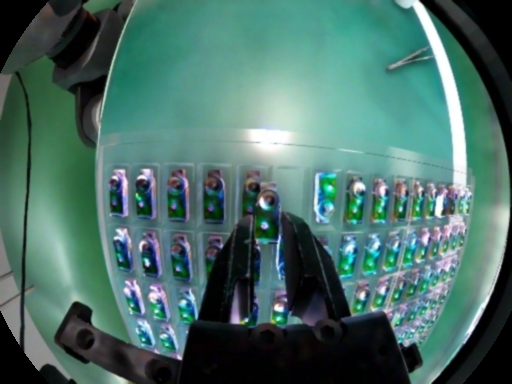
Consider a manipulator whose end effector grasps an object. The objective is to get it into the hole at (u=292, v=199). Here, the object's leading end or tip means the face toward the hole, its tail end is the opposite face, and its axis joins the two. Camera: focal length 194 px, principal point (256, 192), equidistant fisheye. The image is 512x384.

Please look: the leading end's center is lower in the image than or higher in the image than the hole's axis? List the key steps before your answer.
Leading end at (267, 211), hole at (292, 199)
Gap along the axis ≈ 8.7 mm
Pushed straight in, it lands at (265, 209)
Its miss has a component of 9.3 px toward the bottom of the picture
Scale that way ≈ 1.63 px/mm
Offset = 9.3 / 1.63 = 5.7 mm
Answer: lower

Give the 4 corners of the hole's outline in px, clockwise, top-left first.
(276, 165), (310, 167), (306, 231), (273, 231)

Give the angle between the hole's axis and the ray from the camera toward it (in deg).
16
